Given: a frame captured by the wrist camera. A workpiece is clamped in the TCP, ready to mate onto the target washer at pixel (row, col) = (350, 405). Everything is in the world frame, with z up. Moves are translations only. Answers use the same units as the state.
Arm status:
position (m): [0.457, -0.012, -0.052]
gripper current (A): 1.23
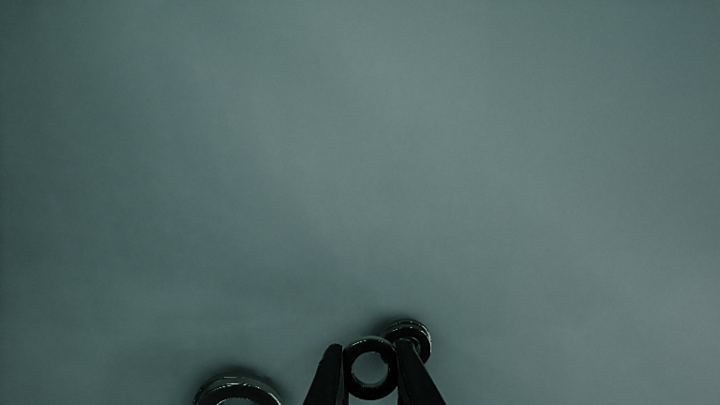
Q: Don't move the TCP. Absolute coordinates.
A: [0.457, -0.012, -0.052]
